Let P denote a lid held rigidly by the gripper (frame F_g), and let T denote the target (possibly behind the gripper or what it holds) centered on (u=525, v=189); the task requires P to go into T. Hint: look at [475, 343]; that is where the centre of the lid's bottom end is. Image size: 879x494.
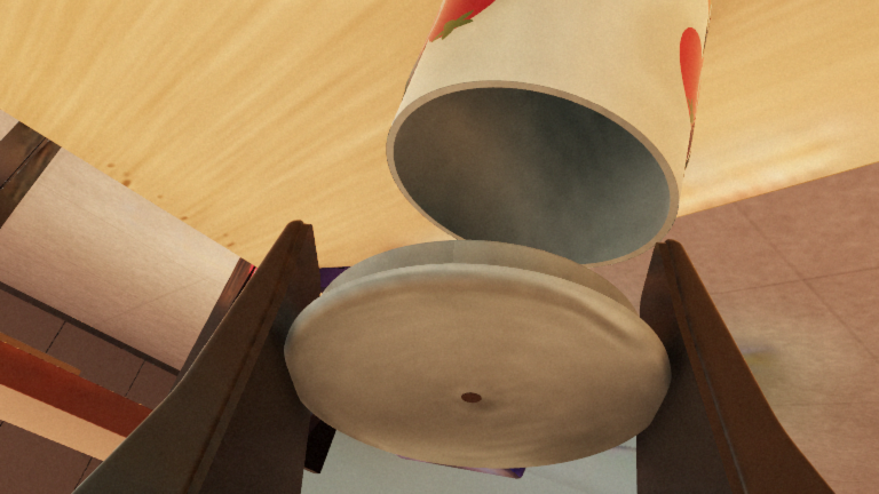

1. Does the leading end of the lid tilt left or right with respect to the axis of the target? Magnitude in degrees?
left, 11°

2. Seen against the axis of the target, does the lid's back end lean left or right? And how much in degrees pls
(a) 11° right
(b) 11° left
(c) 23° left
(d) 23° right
a

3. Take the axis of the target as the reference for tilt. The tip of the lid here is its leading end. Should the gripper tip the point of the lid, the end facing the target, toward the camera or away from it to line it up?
Toward the camera

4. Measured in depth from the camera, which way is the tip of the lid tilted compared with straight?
Away from the camera

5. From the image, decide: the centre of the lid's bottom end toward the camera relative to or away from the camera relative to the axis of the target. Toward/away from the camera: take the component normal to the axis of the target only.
toward

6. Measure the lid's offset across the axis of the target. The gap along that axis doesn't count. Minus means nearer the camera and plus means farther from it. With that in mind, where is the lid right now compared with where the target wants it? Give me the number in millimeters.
-3.6 mm

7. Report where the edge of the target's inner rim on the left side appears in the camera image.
[392, 151]

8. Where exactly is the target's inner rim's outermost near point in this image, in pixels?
[553, 94]

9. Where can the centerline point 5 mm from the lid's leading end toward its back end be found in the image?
[473, 378]

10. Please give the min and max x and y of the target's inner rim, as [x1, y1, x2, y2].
[393, 87, 669, 264]

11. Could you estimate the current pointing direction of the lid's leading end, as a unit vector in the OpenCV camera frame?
[0.09, -0.77, 0.63]

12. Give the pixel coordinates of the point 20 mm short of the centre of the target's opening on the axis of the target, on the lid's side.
[491, 303]

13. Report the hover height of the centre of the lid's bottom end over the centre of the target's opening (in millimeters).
27.7 mm

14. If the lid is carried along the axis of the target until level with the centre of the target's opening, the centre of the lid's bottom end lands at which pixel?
[525, 174]

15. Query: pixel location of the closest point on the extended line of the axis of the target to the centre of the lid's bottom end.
[476, 354]
